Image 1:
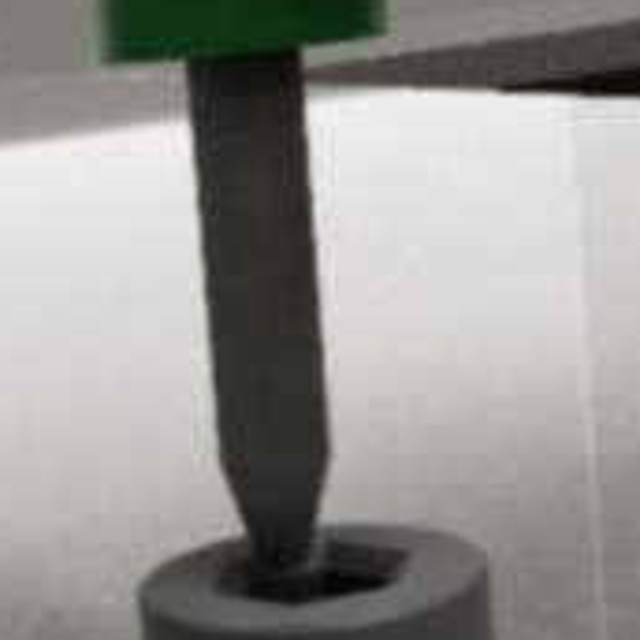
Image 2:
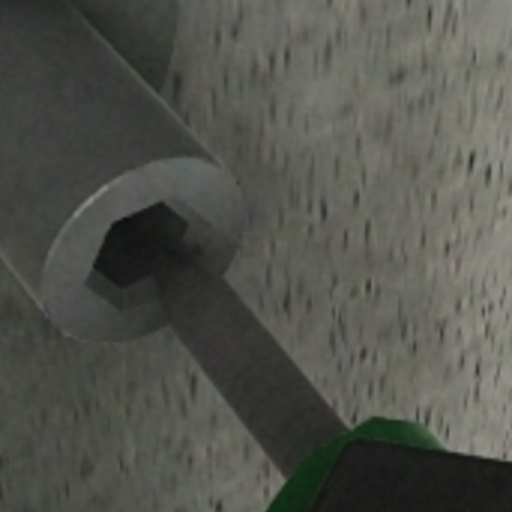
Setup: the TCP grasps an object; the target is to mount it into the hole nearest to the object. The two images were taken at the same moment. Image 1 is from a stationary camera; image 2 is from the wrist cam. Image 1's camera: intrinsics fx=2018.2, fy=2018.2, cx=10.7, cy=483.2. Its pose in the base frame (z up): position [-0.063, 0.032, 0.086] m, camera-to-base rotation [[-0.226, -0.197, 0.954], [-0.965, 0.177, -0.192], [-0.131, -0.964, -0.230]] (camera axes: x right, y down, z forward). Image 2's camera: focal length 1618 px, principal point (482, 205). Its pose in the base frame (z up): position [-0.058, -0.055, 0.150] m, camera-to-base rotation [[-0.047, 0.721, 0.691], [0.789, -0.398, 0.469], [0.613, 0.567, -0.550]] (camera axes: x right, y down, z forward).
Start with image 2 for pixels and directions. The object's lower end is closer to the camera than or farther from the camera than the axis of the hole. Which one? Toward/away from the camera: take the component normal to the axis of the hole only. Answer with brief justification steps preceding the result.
Image 2: leading end at (163, 260), hole at (149, 254)
Image 1: leading end at (283, 564), hole at (309, 571)
Let g be the gap along the axis, d the offset away from image 2's camera, and s the offset to the right in image 2
s ≈ 0.7 mm
In image 2 it looks 1.3 mm out along the axis: 0.76 g + 0.65 d = 1.3
In image 1 it looks -1.6 mm across the axis (right is positive): -0.67 d - 0.74 s = -1.6
Solving: g = 0.3 mm, d = 1.6 mm
Final answer: Farther

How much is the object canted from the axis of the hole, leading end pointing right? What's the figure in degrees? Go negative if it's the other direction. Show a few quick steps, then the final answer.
Leading end at (163, 260)
20 mm back along its center line: (271, 396)
If it were straight, that would be at (277, 391)
The difference has a component of 7.5 px left
At about 11.37 px/mm, that's 7.5 / 11.37 = 0.7 mm
Its rear end leans asin(0.7 / 20) = 2° that way, so its leading end points right
Final answer: 2

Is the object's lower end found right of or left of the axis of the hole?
Right

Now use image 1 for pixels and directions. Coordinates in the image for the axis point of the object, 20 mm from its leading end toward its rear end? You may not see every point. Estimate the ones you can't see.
(258, 250)

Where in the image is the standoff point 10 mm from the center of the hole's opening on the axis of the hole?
(294, 417)

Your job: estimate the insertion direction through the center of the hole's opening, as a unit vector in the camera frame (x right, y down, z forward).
[0.13, 0.96, 0.23]

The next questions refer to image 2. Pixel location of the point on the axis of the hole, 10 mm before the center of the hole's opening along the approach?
(203, 317)

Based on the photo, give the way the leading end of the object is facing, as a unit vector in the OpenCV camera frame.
[-0.59, -0.59, 0.55]

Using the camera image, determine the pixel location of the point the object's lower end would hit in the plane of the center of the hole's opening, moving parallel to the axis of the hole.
(162, 258)

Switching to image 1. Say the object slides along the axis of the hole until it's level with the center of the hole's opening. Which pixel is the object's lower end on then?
(284, 570)

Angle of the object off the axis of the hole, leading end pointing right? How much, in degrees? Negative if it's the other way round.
-1

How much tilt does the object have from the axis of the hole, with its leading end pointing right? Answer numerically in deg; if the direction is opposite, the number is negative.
-1
